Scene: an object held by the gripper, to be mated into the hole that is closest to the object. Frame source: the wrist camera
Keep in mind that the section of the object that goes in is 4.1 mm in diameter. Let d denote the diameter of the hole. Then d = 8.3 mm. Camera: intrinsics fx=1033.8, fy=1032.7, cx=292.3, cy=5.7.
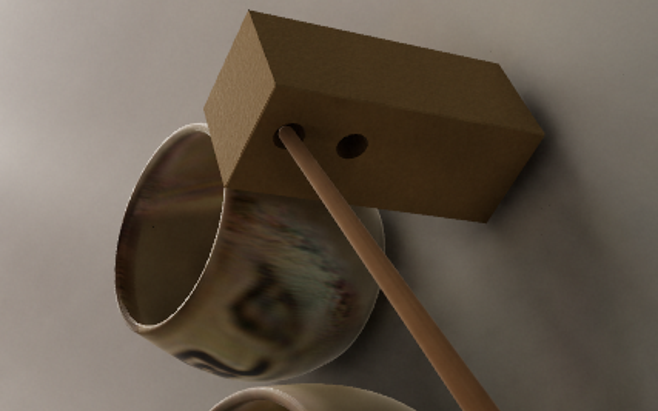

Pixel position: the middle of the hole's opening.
(289, 136)

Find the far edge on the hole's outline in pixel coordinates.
(293, 147)

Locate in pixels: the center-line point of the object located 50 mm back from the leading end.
(376, 262)

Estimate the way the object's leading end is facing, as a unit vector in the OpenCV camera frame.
[-0.39, -0.44, 0.81]

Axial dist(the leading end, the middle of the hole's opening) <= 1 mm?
yes

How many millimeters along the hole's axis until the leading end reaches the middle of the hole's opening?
0.4 mm

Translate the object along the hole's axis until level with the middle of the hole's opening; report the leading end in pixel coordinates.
(283, 128)

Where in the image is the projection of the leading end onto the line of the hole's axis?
(289, 137)

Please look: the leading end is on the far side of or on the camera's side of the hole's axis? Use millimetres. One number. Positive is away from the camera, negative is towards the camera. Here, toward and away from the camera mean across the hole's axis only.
-3.2

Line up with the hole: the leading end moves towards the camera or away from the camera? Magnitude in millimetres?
away, 3.2 mm

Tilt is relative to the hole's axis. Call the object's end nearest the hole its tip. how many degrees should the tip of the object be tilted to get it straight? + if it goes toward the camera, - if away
+4°

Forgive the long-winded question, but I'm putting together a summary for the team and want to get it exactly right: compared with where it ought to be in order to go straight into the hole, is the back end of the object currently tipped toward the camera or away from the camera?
Toward

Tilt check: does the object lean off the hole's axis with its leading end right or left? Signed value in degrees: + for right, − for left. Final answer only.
-10

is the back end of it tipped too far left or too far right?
right
